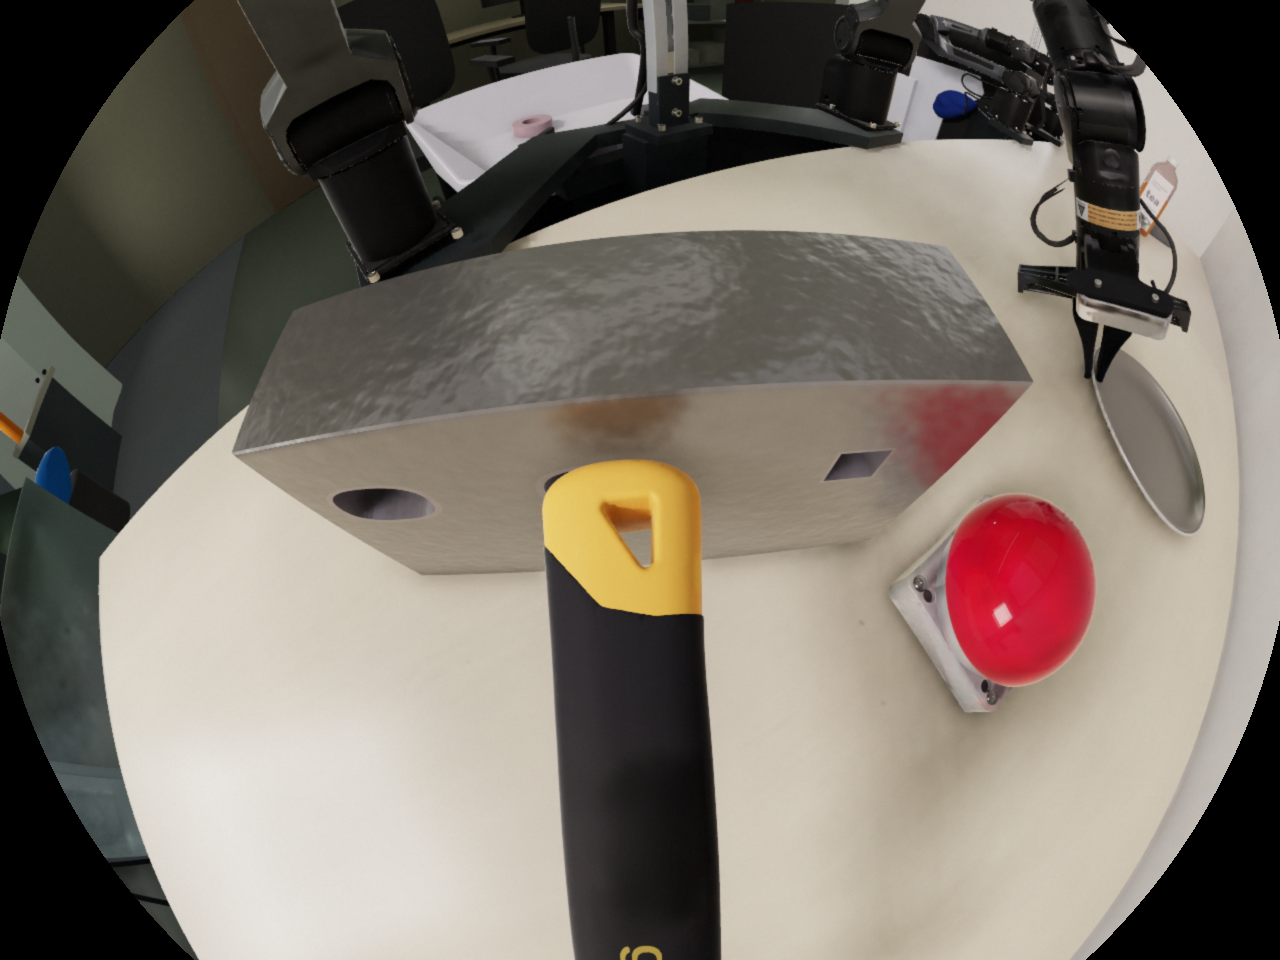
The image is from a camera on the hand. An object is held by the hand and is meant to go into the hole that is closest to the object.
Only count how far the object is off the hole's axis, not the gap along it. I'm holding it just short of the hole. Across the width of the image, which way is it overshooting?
To the right.
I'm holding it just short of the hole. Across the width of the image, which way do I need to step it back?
To the left.
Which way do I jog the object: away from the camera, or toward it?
away
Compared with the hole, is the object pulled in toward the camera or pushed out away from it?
Pulled in
